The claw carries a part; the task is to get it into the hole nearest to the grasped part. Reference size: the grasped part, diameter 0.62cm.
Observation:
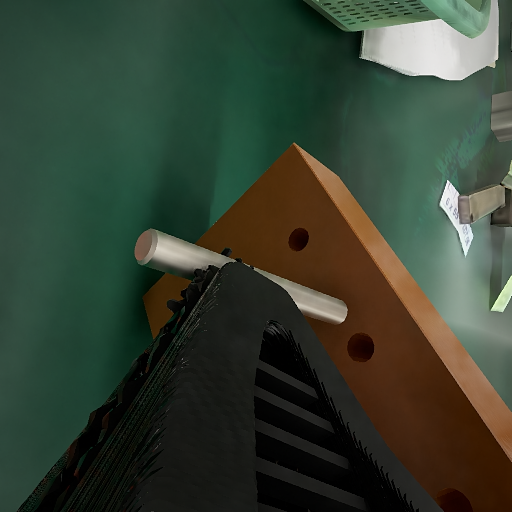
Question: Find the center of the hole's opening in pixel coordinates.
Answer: (360, 347)
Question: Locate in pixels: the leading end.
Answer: (337, 312)
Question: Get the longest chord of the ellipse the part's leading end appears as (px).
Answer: 25
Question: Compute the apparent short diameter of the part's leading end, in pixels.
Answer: 21
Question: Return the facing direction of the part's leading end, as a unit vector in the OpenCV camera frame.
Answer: [0.69, 0.28, 0.67]
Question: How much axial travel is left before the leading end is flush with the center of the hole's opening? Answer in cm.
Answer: 1.60 cm
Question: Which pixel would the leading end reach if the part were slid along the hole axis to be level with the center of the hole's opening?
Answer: (368, 322)
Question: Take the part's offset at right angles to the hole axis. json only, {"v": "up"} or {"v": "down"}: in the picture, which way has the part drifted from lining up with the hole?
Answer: {"v": "up"}
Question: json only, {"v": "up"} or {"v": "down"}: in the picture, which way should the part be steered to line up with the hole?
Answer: {"v": "down"}
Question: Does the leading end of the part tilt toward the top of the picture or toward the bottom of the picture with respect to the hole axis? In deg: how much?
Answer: 1 degree down
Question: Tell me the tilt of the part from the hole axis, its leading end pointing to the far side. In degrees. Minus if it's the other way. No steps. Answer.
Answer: -4
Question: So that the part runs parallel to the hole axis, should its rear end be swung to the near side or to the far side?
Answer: near side
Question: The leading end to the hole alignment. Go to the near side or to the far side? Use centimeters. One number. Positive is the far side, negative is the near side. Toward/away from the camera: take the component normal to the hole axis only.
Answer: +0.05
